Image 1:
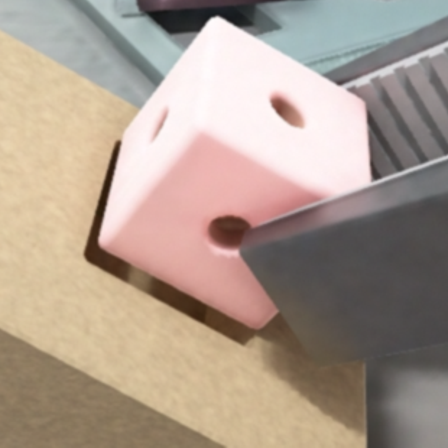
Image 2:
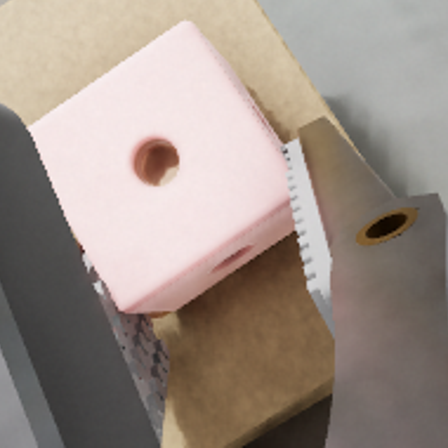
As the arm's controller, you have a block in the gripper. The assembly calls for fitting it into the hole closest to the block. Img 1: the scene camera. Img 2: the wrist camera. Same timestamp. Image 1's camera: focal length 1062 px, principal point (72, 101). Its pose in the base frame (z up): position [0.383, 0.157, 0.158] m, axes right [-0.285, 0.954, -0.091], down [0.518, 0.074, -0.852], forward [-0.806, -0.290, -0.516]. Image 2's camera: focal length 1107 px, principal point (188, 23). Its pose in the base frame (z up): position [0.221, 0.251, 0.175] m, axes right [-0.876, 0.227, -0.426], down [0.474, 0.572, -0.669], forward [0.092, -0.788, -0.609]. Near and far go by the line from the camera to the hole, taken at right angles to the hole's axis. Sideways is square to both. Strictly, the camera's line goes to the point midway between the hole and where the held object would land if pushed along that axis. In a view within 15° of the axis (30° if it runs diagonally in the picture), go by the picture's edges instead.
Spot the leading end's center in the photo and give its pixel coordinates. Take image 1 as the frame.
(186, 228)

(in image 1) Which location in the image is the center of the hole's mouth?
(180, 238)

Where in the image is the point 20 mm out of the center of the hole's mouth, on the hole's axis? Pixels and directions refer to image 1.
(249, 160)

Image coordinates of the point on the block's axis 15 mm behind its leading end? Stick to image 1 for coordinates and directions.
(236, 171)

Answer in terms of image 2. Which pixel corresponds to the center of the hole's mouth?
(185, 189)

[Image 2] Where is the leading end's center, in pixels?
(199, 183)

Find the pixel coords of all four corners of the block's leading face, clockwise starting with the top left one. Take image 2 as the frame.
(79, 159), (225, 58), (326, 209), (172, 313)

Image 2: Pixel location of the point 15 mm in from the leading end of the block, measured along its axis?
(178, 173)

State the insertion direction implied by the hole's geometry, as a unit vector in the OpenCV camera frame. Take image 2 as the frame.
[0.23, 0.23, 0.95]

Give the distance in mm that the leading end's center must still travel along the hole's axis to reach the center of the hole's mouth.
0 mm

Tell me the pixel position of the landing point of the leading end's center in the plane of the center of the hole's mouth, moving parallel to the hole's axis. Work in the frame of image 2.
(199, 183)

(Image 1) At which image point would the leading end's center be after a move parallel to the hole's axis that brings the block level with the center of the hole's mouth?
(185, 229)

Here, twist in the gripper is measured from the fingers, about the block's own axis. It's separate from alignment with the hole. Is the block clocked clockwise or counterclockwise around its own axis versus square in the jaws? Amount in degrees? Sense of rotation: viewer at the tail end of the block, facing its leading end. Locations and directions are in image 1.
7.8° counterclockwise

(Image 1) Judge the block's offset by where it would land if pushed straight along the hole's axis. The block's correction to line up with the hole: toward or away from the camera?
Toward

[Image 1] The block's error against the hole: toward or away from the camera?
Away

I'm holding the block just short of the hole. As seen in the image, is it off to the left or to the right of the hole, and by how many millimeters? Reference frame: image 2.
To the right, 2 mm
